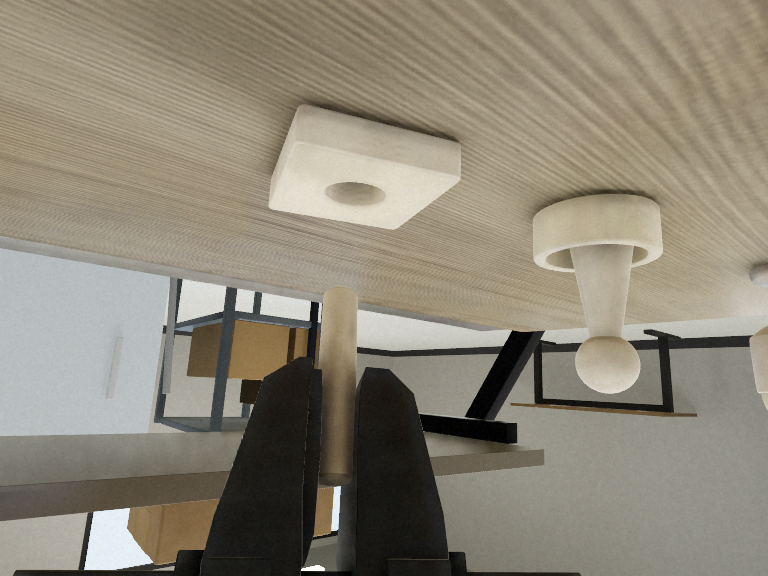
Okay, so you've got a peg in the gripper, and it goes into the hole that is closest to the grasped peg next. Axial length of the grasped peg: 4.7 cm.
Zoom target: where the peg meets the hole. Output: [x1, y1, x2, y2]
[130, 90, 460, 420]
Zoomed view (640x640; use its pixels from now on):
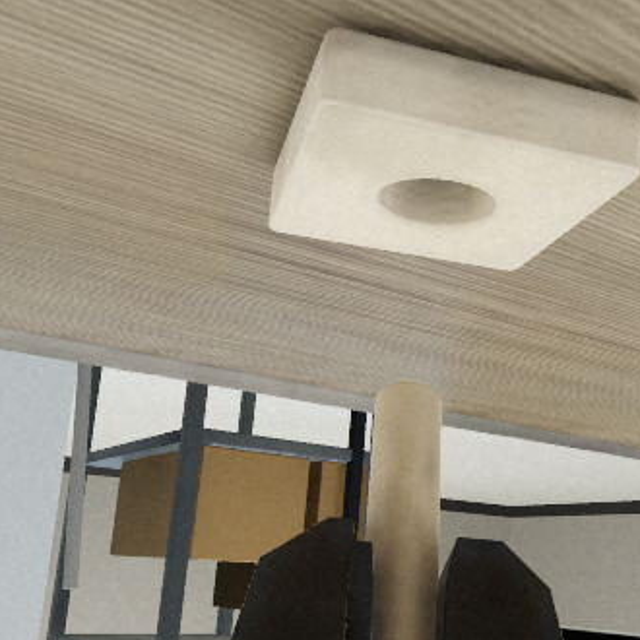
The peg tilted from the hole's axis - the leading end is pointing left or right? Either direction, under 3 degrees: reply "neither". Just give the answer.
neither
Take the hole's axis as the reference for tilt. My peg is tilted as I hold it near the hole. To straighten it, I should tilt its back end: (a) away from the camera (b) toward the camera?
a
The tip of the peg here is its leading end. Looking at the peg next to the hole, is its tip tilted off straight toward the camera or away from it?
Its tip is tilted off away from the camera.
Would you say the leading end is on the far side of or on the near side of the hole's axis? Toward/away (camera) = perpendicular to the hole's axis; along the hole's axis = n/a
near side
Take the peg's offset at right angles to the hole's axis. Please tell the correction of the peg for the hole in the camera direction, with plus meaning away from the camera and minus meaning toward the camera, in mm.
+4.2 mm
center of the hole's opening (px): (436, 206)
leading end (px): (408, 398)
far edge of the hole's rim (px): (434, 228)
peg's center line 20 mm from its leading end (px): (402, 530)
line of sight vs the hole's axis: 67 degrees
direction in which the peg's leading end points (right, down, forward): [-0.02, -0.80, 0.60]
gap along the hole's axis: 29.8 mm
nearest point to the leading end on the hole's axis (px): (423, 405)
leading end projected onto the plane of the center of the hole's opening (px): (423, 193)
